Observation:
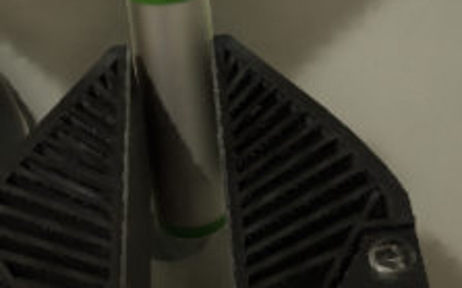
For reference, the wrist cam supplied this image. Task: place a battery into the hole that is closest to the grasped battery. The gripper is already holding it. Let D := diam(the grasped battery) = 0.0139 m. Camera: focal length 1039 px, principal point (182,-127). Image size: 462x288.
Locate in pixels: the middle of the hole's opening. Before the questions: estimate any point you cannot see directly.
(172,233)
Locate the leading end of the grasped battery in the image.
(193,223)
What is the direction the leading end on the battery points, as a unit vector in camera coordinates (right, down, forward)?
[0.10, 0.95, 0.28]
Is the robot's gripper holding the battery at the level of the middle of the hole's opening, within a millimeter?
No
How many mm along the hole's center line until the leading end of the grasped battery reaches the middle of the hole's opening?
7.5 mm
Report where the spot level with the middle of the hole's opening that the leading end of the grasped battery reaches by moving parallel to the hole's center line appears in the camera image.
(196,255)
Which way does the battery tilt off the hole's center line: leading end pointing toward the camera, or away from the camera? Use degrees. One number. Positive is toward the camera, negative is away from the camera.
7
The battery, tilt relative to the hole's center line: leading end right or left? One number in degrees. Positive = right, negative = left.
1
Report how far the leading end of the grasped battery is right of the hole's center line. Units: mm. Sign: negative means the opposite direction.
4.2
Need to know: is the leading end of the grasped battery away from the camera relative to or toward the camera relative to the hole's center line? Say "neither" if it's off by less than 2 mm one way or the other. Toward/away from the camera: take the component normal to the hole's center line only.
Toward
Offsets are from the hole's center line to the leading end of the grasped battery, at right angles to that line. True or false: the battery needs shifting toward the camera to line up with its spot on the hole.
False
